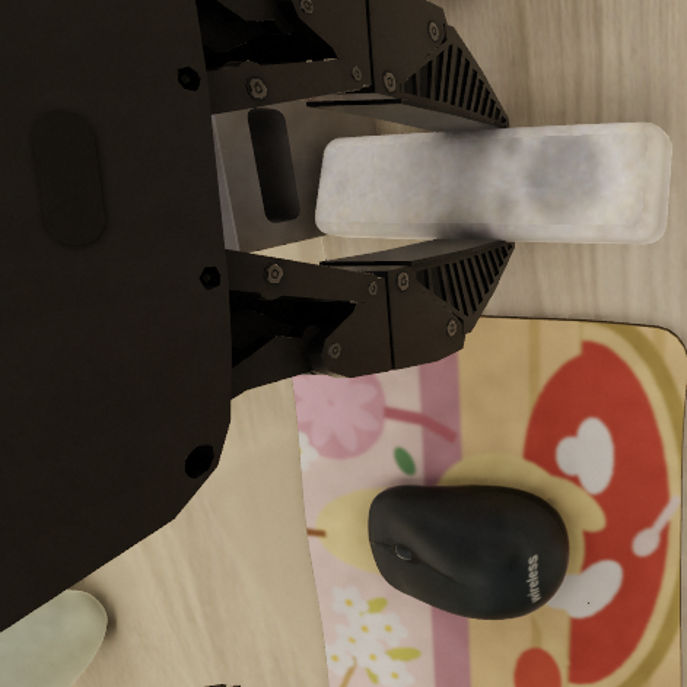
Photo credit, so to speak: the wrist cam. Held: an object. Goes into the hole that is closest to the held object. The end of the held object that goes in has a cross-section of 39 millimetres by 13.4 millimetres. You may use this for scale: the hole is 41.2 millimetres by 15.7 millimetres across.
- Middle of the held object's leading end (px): (330, 187)
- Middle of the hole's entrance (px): (275, 166)
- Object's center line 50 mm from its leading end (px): (428, 185)
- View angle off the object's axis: 38.1°
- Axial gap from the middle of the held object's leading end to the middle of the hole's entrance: 4 mm
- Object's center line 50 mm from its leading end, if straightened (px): (445, 184)
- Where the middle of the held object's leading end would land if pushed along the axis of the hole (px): (320, 187)
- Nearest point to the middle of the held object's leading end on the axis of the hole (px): (285, 165)
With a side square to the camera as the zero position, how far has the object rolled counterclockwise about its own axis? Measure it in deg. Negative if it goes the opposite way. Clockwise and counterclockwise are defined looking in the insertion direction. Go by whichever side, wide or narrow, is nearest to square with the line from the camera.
-14.2
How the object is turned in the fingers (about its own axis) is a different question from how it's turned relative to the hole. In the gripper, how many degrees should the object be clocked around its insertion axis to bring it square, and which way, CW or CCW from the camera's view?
13.8° CCW
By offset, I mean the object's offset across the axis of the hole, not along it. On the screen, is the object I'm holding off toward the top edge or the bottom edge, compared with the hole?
bottom
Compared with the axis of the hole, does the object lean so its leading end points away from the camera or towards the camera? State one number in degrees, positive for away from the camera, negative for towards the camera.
11.6
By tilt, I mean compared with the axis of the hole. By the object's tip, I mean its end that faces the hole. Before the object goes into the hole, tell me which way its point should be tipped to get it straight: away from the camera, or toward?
Toward
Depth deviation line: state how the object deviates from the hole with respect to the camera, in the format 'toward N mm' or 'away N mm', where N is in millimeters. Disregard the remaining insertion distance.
away 20 mm
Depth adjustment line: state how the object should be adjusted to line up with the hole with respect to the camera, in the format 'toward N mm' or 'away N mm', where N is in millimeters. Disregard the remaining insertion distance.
toward 20 mm
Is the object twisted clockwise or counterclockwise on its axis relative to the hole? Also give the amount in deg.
Clockwise, 18.7°
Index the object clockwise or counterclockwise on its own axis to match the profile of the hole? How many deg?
Counterclockwise, 18.7°
